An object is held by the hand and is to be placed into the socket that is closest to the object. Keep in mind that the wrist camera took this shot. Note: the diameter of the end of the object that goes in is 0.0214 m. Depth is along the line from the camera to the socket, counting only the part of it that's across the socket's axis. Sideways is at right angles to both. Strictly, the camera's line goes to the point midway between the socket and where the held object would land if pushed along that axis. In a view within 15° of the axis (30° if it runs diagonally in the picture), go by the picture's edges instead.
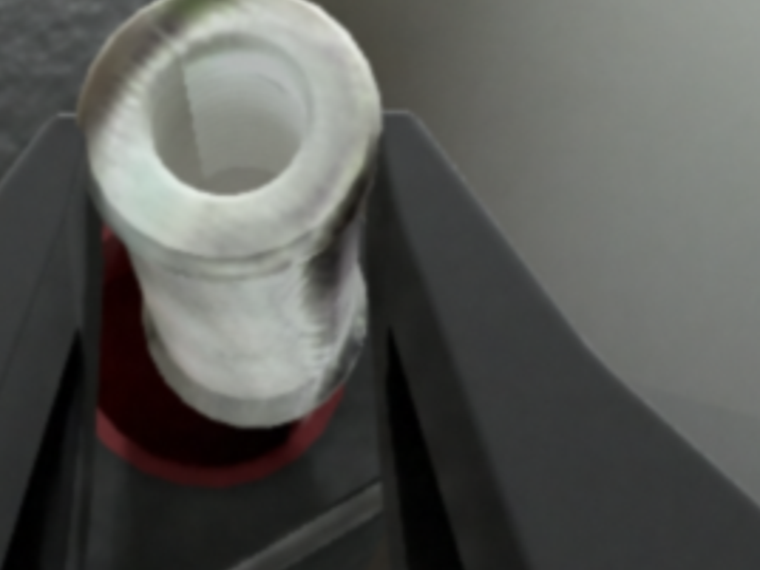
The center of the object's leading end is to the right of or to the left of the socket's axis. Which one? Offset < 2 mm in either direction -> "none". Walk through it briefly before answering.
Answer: Leading end at (255, 311), socket at (204, 327)
Gap along the axis ≈ 9.2 mm
Pushed straight in, it lands at (237, 344)
Its miss has a component of 37.0 px to the right
Scale that way ≈ 9.92 px/mm
Offset = 37.0 / 9.92 = 3.7 mm
Answer: right
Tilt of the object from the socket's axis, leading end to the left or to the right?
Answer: right
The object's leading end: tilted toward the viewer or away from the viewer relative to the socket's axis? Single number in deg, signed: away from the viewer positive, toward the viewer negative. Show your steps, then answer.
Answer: Leading end at (255, 311)
30 mm back along its center line: (236, 210)
If it were straight, that would be at (330, 179)
The difference has a component of 67.4 px toward the viewer
At about 11.13 px/mm, that's 67.4 / 11.13 = 6.1 mm
Its tail end leans asin(6.1 / 30) = 12° that way, so its leading end points away from the viewer
Answer: 12
